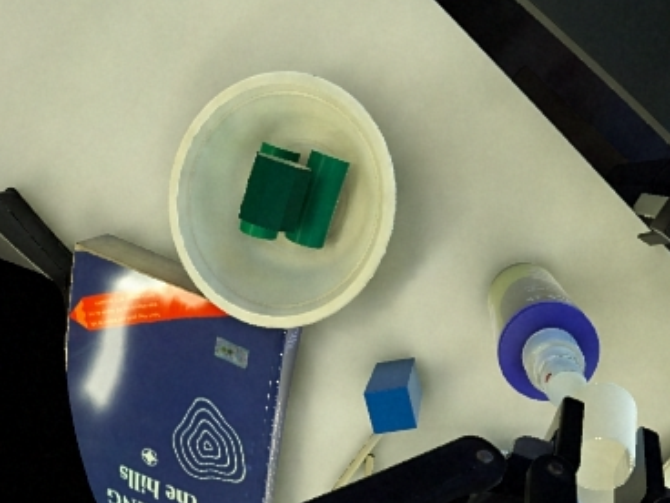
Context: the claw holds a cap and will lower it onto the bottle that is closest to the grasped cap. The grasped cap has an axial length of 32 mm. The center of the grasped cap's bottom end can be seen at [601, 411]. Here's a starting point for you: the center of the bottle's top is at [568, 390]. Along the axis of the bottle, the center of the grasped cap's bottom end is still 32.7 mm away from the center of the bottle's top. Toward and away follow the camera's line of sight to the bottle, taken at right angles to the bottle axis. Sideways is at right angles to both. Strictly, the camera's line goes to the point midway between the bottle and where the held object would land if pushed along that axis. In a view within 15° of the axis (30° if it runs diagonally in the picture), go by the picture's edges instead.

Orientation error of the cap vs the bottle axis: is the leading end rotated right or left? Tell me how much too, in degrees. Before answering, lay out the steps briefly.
Leading end at [601, 411]
30 mm back along its center line: [600, 462]
If it were straight, that would be at [623, 448]
The difference has a component of 27.5 px left
At about 3.23 px/mm, that's 27.5 / 3.23 = 8.5 mm
Its rear end leans asin(8.5 / 30) = 16° that way, so its leading end points right
Answer: right, 16°
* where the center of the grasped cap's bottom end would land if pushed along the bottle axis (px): [583, 380]
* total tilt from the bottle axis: 17°
